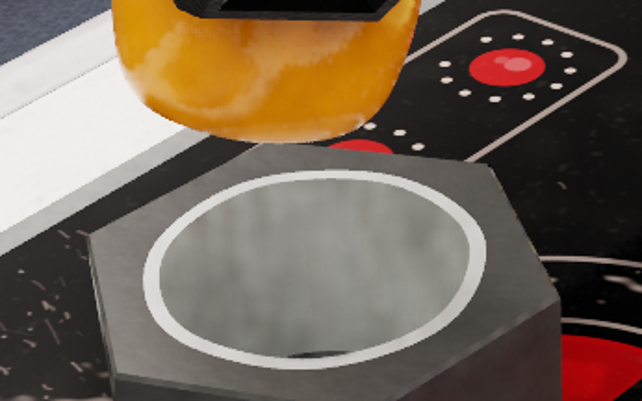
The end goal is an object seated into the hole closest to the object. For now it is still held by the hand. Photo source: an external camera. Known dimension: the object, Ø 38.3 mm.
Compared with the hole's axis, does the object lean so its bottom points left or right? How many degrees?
Left, 14 degrees

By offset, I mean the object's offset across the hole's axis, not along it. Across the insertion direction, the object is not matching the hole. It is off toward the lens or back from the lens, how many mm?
Back from the lens, 9.6 mm.

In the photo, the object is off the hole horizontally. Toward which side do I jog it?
The right side

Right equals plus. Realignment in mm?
6.1 mm

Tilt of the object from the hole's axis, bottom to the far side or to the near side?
Near side

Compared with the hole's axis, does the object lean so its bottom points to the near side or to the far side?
Near side

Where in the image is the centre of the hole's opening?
(311, 262)

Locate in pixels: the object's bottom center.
(246, 103)

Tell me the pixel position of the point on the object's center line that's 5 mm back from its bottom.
(252, 66)

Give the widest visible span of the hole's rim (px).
312 px

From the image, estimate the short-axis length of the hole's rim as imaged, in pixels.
179 px

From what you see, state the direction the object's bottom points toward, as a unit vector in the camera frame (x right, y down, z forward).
[-0.12, 0.88, 0.46]

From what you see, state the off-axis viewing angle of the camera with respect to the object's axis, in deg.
68 degrees

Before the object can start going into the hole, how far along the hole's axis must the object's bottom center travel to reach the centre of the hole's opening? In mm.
18.3 mm

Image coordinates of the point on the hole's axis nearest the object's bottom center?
(300, 137)
